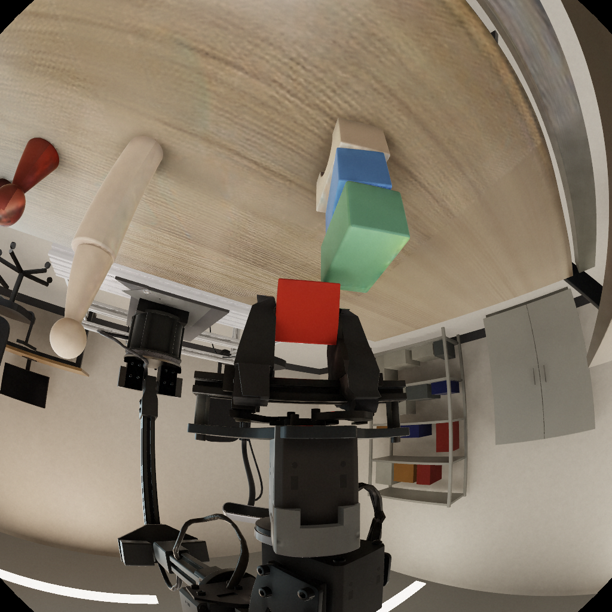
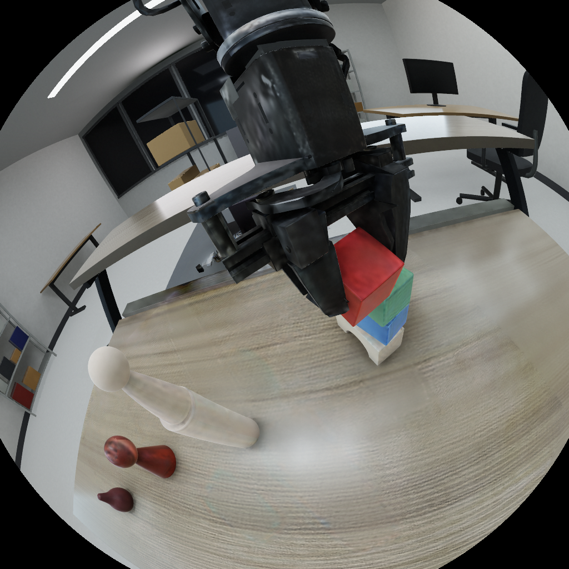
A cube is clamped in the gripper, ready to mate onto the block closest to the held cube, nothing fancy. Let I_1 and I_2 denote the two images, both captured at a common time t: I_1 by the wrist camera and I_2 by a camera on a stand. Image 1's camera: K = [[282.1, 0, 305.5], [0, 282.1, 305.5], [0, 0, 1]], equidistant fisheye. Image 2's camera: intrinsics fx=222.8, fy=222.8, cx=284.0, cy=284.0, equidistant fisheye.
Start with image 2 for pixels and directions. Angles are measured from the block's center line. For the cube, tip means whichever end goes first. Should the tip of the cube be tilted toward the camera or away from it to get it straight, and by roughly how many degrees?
Toward the camera, 12°

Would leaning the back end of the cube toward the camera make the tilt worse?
Yes

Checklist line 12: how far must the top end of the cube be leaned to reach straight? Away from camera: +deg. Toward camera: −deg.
12°

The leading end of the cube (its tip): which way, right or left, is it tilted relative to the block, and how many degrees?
Left, 11°

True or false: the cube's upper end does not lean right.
false

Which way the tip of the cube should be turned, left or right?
It should be turned to the right.

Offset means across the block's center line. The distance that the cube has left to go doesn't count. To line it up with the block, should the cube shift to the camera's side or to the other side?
the other side

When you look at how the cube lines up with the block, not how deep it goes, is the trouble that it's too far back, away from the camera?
No

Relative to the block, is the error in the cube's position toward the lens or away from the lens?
Toward the lens

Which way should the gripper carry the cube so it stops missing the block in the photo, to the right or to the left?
It should carry it to the right.

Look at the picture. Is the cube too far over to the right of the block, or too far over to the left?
left

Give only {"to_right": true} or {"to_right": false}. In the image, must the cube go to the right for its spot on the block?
{"to_right": true}

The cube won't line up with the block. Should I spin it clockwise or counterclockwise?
Spin it 2° clockwise.
